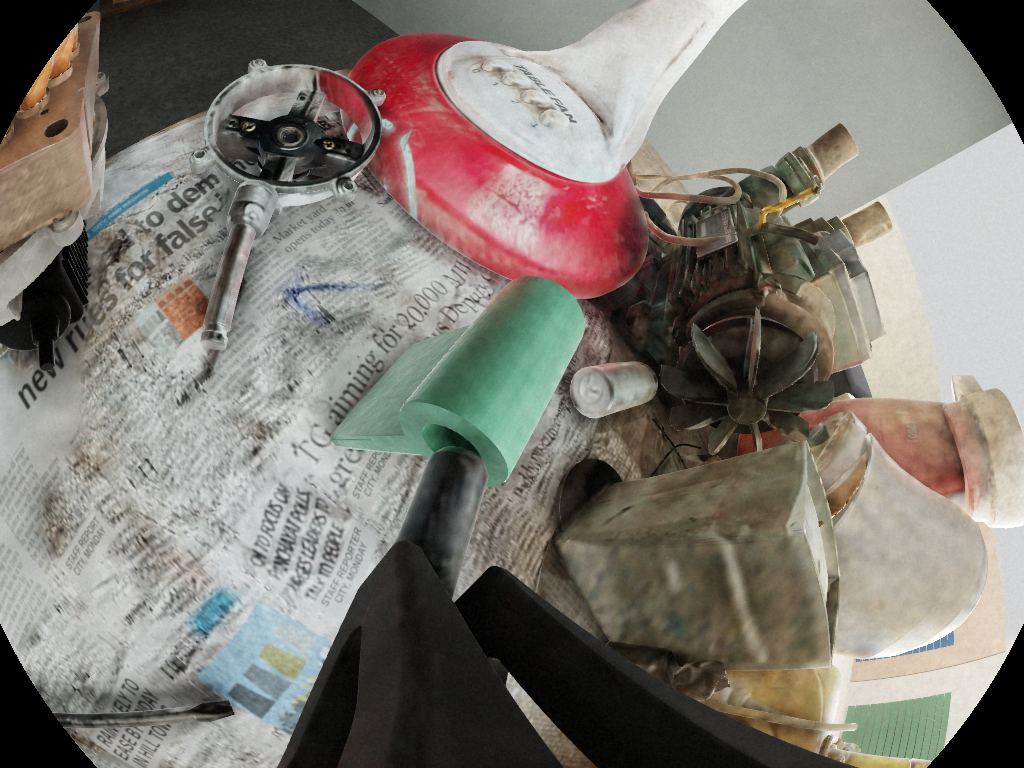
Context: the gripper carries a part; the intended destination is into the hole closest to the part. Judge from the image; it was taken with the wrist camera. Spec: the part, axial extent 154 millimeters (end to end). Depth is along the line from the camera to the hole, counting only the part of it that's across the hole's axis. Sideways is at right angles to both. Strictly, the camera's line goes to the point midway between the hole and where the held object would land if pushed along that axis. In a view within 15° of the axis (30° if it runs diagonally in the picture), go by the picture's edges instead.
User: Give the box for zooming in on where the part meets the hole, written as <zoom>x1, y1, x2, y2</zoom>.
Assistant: <zoom>360, 350, 600, 590</zoom>
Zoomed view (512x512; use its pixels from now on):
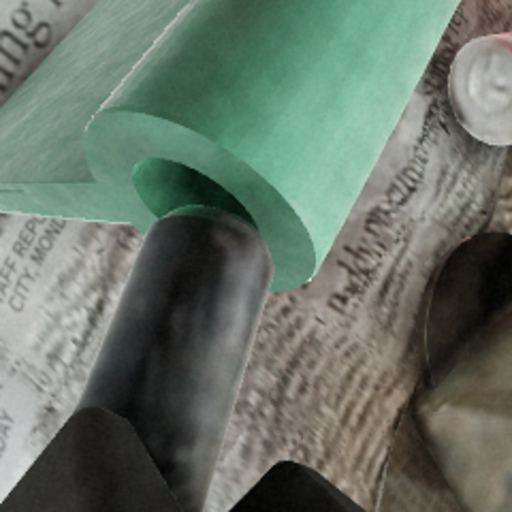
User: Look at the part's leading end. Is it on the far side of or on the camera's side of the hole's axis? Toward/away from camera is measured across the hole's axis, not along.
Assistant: Camera's side
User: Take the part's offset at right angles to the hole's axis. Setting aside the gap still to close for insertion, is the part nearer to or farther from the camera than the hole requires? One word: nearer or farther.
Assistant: nearer
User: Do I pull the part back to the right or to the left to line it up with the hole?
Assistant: left
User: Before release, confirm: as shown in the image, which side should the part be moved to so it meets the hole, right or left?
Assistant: Left
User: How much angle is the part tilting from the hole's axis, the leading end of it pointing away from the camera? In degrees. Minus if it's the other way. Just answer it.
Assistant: 8
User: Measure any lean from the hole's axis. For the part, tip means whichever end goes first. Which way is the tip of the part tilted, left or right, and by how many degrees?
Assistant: Left, 11 degrees
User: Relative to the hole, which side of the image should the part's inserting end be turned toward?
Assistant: Right
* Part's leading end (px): (215, 236)
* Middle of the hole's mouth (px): (194, 209)
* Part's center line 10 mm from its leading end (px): (185, 324)
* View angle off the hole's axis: 64°
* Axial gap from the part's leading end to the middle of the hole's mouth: 4 mm
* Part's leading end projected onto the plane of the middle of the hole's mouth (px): (233, 209)
